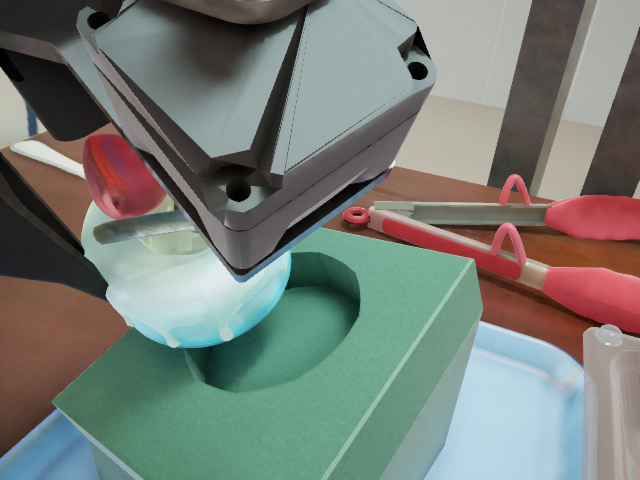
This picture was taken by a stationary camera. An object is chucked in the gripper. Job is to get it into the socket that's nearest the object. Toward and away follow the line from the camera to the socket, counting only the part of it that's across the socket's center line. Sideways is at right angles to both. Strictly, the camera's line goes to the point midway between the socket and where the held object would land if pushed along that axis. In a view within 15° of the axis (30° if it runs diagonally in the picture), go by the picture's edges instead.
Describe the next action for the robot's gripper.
Tilt the object's rear end 3 deg left and 23 deg away from the camera, pivoting on its leading end. Shift the object 13.1 mm right and 22.7 mm toward the camera. Then slide it straight in.

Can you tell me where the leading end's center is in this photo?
(204, 266)

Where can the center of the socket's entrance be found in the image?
(270, 312)

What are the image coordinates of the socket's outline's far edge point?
(243, 267)

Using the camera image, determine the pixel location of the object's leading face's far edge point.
(175, 206)

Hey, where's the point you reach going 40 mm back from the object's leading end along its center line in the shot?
(171, 201)

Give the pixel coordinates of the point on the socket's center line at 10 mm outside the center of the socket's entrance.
(260, 293)

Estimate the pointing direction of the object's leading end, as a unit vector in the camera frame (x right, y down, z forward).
[0.08, 0.56, 0.83]

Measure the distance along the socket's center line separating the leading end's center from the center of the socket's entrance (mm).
17.2 mm

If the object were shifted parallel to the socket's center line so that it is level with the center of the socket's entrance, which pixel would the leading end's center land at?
(222, 298)

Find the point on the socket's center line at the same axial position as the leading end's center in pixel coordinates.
(253, 279)
